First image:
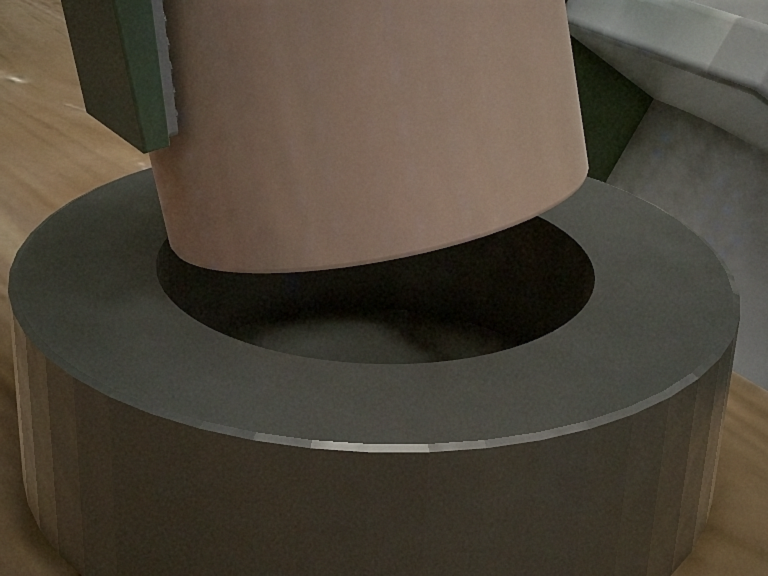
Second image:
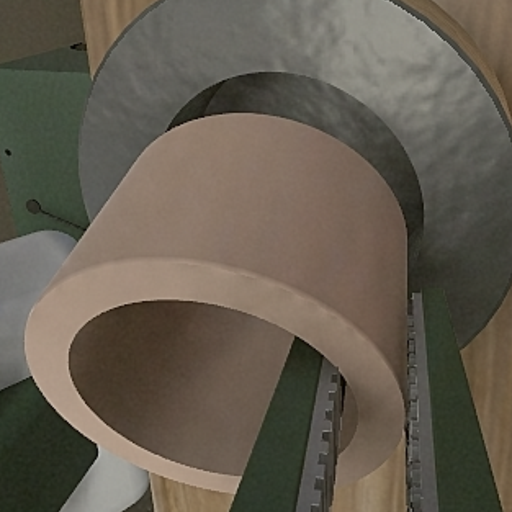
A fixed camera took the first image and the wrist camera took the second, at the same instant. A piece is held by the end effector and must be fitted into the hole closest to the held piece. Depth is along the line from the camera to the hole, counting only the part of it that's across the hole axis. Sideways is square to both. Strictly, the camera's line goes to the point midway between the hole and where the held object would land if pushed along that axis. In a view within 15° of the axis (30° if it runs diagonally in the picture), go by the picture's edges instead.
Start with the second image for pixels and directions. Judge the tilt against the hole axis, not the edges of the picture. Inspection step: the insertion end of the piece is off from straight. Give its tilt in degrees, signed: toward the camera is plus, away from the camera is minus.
8.1°
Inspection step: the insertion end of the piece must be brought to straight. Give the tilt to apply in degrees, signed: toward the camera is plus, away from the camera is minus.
-8.1°
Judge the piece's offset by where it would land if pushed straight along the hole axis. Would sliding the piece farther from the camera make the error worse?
Yes
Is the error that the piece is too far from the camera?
Yes
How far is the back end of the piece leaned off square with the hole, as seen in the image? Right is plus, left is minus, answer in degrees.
12.0°
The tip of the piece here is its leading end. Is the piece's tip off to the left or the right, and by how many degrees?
The left, 12.0°
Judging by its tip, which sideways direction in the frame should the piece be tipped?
Right
